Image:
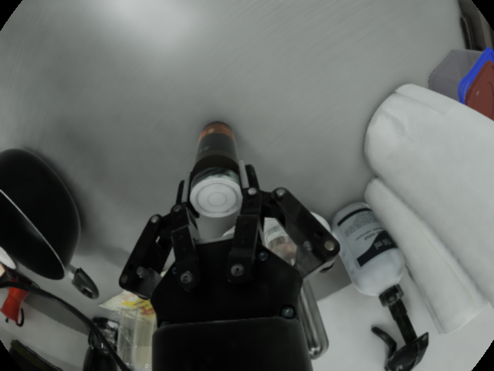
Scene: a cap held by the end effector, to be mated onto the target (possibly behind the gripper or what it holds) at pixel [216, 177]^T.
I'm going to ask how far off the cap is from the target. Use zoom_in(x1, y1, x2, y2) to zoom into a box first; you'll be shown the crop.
zoom_in(170, 130, 270, 230)
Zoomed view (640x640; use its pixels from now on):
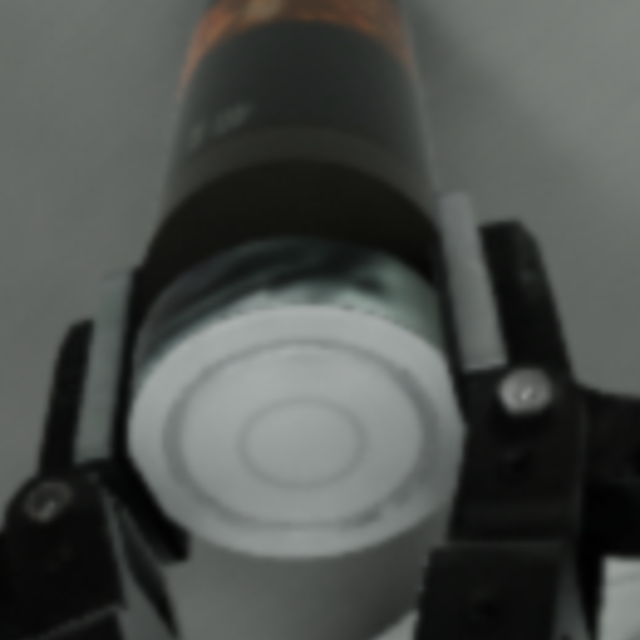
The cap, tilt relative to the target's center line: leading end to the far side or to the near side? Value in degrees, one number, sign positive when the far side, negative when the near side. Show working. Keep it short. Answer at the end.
Leading end at (298, 371)
10 mm back along its center line: (301, 428)
If it were straight, that would be at (298, 422)
The difference has a component of 6.3 px to the far side
At about 6.69 px/mm, that's 6.3 / 6.69 = 0.9 mm
Its rear end leans asin(0.9 / 10) = 5° that way, so its leading end points to the near side
Final answer: -5
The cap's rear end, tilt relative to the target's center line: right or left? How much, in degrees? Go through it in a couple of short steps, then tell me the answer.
Leading end at (298, 371)
10 mm back along its center line: (301, 428)
If it were straight, that would be at (298, 422)
The difference has a component of 3.1 px right
At about 8.55 px/mm, that's 3.1 / 8.55 = 0.4 mm
Its rear end leans asin(0.4 / 10) = 2° that way, so its leading end points left
Final answer: 2° right
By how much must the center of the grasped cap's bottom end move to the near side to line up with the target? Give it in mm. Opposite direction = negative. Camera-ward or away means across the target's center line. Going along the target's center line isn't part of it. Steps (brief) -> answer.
Leading end at (298, 371), target at (297, 302)
Gap along the axis ≈ 8.1 mm
Pushed straight on, it lands at (298, 333)
Its miss has a component of 31.4 px to the far side
Scale that way ≈ 6.55 px/mm
Offset = 31.4 / 6.55 = 4.8 mm
Final answer: 4.8
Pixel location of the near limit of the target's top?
(299, 157)
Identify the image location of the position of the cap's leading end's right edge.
(461, 368)
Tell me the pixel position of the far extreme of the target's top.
(296, 428)
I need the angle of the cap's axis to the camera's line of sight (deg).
42
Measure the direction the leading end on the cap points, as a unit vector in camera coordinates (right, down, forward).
[-0.15, -0.66, 0.74]
